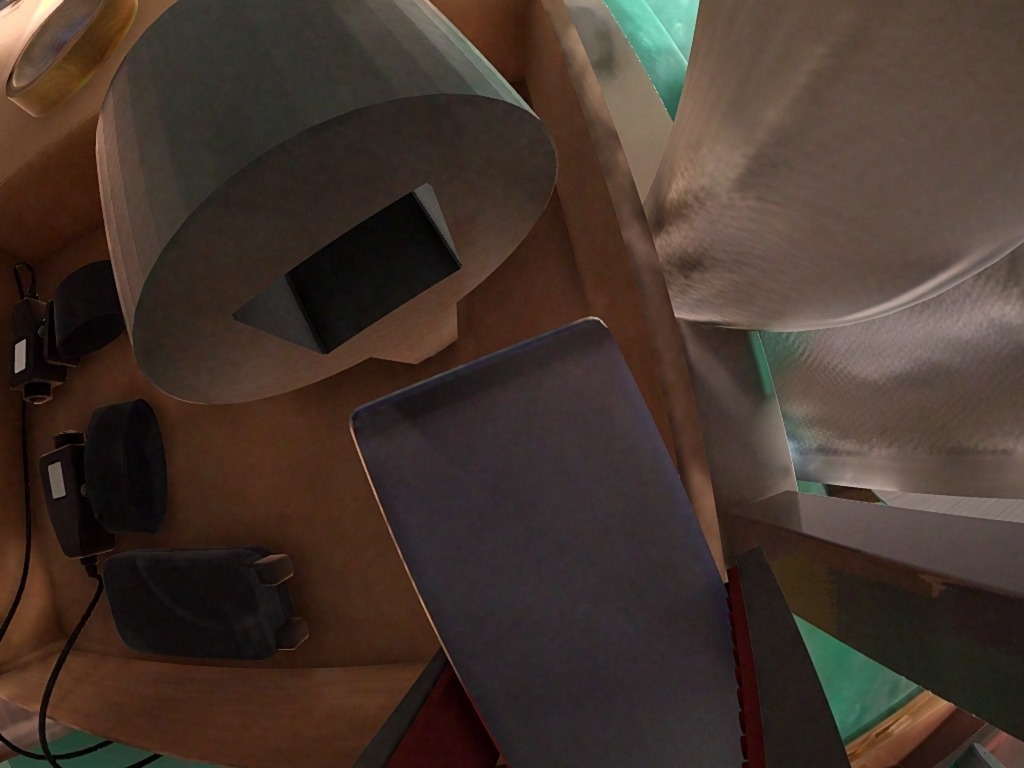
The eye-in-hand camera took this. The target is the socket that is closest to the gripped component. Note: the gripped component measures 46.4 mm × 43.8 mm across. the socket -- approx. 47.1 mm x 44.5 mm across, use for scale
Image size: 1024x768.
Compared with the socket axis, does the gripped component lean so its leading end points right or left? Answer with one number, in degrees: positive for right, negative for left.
8
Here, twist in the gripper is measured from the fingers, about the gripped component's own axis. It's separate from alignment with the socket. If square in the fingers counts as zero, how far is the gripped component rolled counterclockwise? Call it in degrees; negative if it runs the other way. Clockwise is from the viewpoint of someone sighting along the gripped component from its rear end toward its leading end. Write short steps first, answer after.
Across its leading end, its midline runs from (372, 432) to (570, 351)
Square in the fingers, that would run from (396, 434) to (567, 338)
So it's rolled about 33° clockwise
=> -33
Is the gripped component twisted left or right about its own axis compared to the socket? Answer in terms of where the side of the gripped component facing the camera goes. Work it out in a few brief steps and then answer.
Across its leading end, its midline runs from (372, 432) to (570, 351)
Matched to the socket, that would run from (377, 434) to (573, 346)
So it's rolled about 10° right
=> Right
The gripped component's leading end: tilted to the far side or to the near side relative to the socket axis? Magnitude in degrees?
4° to the far side
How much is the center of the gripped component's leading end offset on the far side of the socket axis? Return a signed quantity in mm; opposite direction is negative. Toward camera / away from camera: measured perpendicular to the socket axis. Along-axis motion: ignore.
-4.7
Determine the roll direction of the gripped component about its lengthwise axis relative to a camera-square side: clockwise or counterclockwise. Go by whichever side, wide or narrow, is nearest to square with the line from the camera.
Clockwise
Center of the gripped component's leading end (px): (473, 391)
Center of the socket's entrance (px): (364, 285)
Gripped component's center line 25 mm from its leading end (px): (525, 508)
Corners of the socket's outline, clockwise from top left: (228, 317), (429, 180), (462, 267), (325, 355)
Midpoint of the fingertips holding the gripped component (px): (607, 648)
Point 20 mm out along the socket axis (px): (406, 360)
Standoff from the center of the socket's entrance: 33.5 mm
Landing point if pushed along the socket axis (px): (393, 257)
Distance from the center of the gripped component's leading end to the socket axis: 9.9 mm
